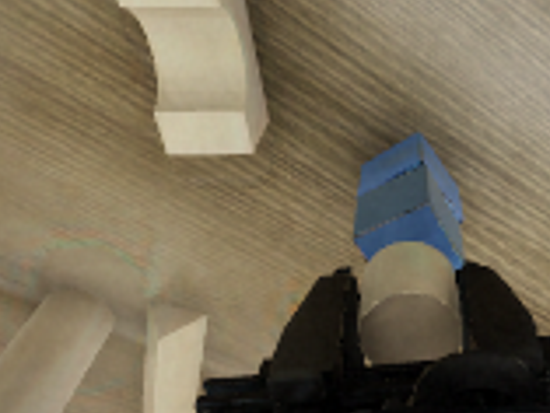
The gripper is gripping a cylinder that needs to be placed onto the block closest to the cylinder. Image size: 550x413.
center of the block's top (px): (409, 254)
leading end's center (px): (409, 282)
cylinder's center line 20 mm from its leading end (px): (410, 317)
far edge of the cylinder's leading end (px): (410, 320)
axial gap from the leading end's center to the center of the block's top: 15.7 mm
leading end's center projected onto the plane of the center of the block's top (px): (409, 255)
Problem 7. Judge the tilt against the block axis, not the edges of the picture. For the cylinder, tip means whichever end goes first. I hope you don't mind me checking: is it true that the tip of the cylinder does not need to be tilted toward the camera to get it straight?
No
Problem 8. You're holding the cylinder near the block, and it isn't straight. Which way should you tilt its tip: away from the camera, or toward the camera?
toward
